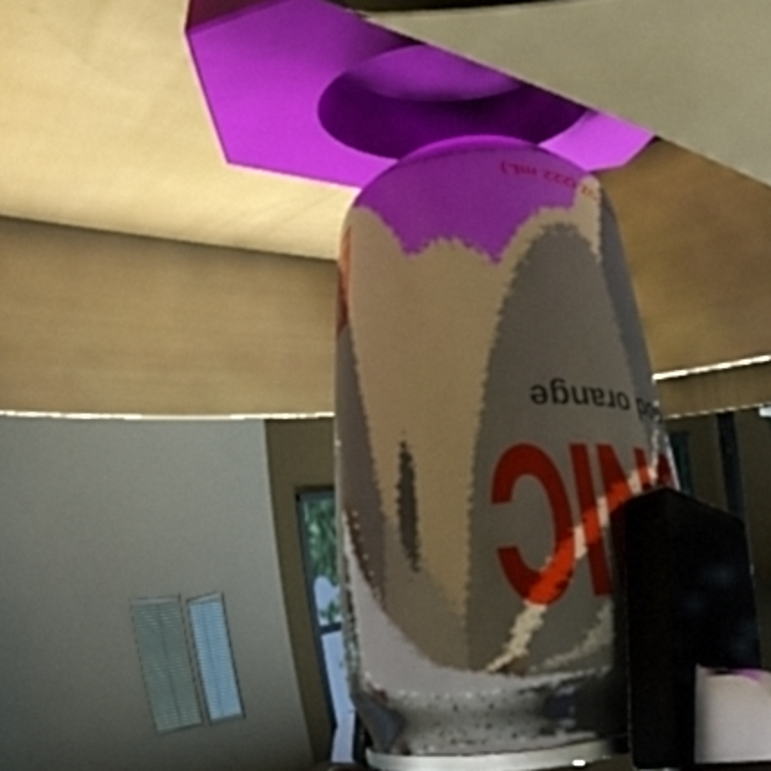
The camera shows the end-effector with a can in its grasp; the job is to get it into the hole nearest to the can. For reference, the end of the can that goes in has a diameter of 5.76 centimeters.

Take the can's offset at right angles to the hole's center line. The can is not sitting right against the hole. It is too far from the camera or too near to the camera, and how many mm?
Too far from the camera, by 8.2 mm.

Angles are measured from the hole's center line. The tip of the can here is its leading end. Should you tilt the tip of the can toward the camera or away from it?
toward
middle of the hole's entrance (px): (454, 112)
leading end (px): (476, 209)
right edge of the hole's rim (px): (589, 104)
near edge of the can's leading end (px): (471, 131)
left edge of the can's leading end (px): (367, 218)
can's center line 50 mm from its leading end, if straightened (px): (497, 445)
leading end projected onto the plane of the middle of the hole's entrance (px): (470, 126)
